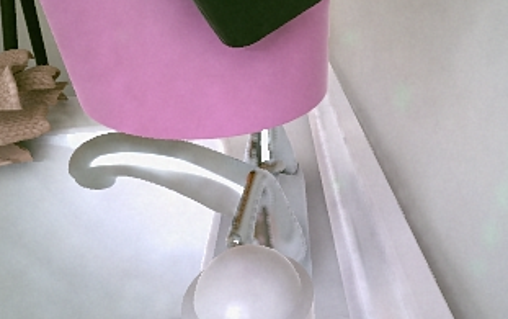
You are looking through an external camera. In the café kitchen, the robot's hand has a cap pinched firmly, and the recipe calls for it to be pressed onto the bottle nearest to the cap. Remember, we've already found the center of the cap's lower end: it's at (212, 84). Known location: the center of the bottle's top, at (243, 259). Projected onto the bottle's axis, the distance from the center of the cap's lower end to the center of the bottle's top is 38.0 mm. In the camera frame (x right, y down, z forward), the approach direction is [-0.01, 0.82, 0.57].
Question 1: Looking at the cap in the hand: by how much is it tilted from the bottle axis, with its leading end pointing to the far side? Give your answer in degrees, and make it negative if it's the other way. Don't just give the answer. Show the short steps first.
If it were straight, the cap would be seen about 73° from end-on
It's seen about 69° from end-on
Its rear end leans 73 - 69 = 4° to the near side, so its leading end points to the far side
Answer: 4
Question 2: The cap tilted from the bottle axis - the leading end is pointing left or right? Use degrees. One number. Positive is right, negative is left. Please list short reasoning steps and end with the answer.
Leading end at (212, 84)
10 mm back along its center line: (201, 16)
If it were straight, that would be at (201, 15)
The difference has a component of 0.5 px right
At about 7.26 px/mm, that's 0.5 / 7.26 = 0.1 mm
Its rear end leans asin(0.1 / 10) = 1° that way, so its leading end points left
Answer: -1
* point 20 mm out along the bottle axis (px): (230, 181)
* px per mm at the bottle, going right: 4.7
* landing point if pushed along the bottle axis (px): (242, 258)
